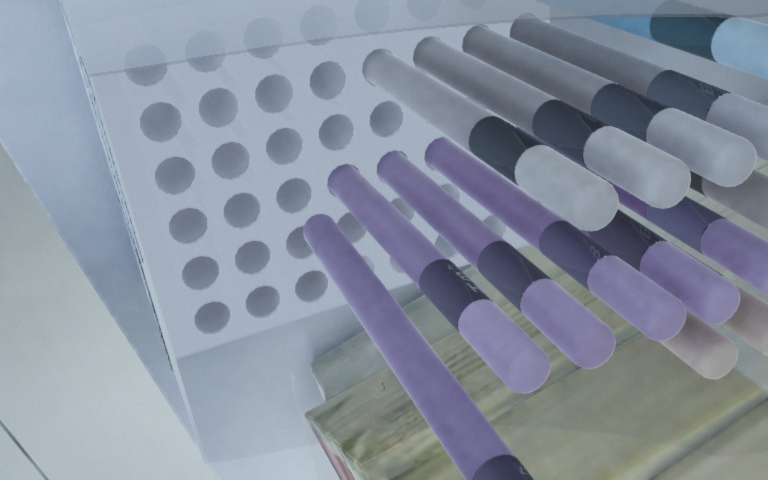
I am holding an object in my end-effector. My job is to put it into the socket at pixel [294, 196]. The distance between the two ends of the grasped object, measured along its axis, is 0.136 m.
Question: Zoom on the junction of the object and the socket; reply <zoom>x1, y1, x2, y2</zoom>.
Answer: <zoom>240, 170, 370, 300</zoom>
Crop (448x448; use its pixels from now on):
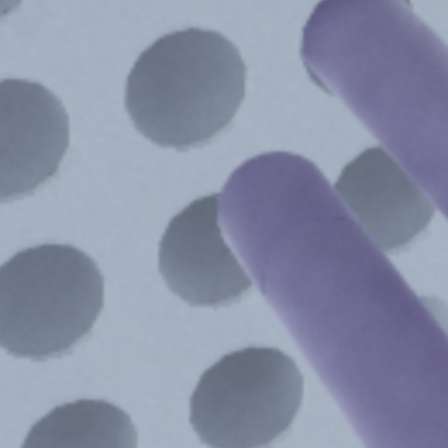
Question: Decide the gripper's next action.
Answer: Shift the object 3.2 mm left and 5.6 mm up in the image. Then slide it straight in.
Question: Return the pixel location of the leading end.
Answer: (268, 198)
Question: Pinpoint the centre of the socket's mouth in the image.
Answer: (188, 90)
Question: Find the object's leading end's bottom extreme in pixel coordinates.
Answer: (270, 251)
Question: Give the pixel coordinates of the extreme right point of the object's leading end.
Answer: (324, 189)
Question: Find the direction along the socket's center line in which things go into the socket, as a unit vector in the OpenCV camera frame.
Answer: [-0.37, -0.40, 0.84]
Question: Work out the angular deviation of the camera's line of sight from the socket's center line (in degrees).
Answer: 27.4°
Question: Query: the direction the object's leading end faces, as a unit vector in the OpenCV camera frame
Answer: [-0.35, -0.41, 0.84]
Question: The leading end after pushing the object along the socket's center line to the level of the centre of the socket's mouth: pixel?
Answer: (232, 152)
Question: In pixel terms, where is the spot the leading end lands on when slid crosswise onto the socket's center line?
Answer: (223, 134)
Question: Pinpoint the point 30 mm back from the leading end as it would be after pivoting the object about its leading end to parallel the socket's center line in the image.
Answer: (412, 381)
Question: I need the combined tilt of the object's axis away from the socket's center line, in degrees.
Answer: 1.5°
